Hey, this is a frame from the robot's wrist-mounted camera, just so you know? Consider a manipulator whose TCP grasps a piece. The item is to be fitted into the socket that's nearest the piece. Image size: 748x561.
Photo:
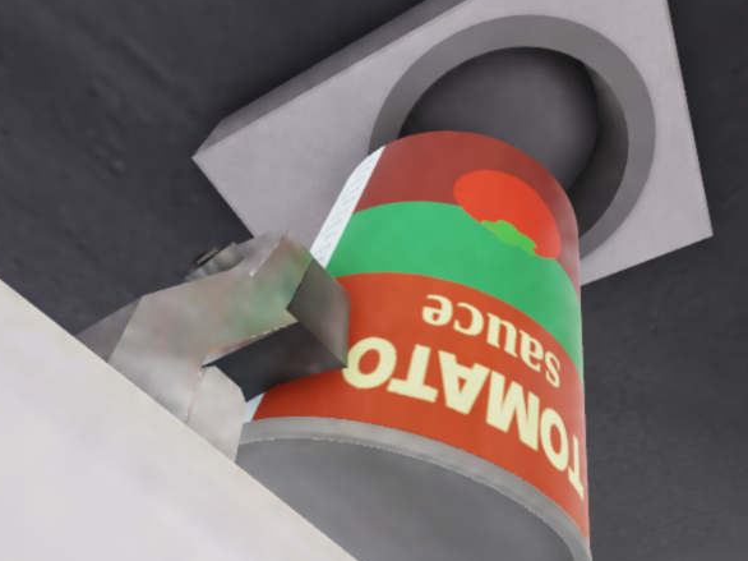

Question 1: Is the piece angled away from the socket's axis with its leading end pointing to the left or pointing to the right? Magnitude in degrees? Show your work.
Leading end at (451, 241)
50 mm back along its center line: (415, 394)
If it were straight, that would be at (473, 378)
The difference has a component of 61.8 px to the left
At about 5.08 px/mm, that's 61.8 / 5.08 = 12.2 mm
Its back end leans asin(12.2 / 50) = 14° that way, so its leading end points to the right
=> 14° right
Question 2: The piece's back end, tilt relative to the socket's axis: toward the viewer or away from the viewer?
away
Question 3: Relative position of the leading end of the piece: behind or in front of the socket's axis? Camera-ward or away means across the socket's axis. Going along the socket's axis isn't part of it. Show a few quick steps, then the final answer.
Leading end at (451, 241), socket at (508, 171)
Gap along the axis ≈ 22.0 mm
Pushed straight in, it lands at (446, 203)
Its miss has a component of 12.1 px away from the viewer
Scale that way ≈ 3.07 px/mm
Offset = 12.1 / 3.07 = 3.9 mm
=> behind
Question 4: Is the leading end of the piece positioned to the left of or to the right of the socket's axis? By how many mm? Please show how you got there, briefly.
Leading end at (451, 241), socket at (508, 171)
Gap along the axis ≈ 22.0 mm
Pushed straight in, it lands at (446, 203)
Its miss has a component of 68.0 px to the left
Scale that way ≈ 3.48 px/mm
Offset = 68.0 / 3.48 = 19.5 mm
=> 19.5 mm left
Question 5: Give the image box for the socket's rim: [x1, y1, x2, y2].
[391, 46, 628, 268]
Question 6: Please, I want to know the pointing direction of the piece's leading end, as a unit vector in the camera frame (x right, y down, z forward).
[0.23, -0.67, 0.70]
